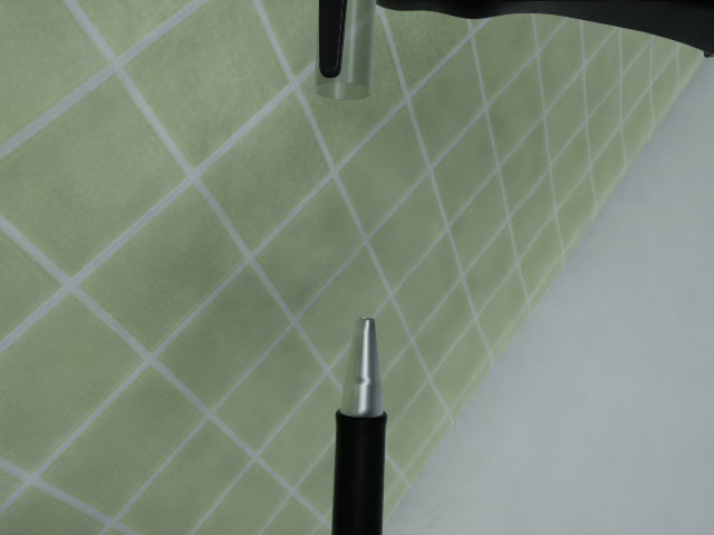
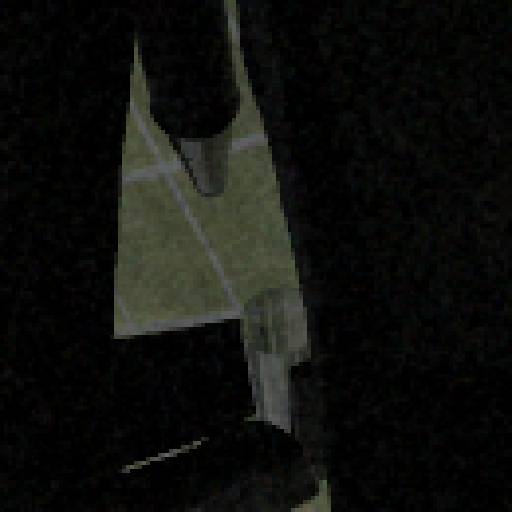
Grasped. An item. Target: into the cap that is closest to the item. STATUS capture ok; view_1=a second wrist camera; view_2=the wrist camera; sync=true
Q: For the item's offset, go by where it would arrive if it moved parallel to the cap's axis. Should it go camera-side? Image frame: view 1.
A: No.

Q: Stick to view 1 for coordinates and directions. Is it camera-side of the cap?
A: Yes.
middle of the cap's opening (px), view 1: (343,91)
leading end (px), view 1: (365,318)
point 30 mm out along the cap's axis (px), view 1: (334,270)
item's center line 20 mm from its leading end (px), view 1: (360,440)
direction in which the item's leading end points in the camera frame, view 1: [0.04, -1.00, 0.02]
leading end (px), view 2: (211,185)
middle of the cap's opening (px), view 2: (281,320)
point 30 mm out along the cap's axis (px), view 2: (267,199)
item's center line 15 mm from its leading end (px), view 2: (196,104)
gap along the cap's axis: 37.6 mm
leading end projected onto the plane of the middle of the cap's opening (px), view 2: (238,340)
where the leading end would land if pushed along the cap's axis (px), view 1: (375,89)
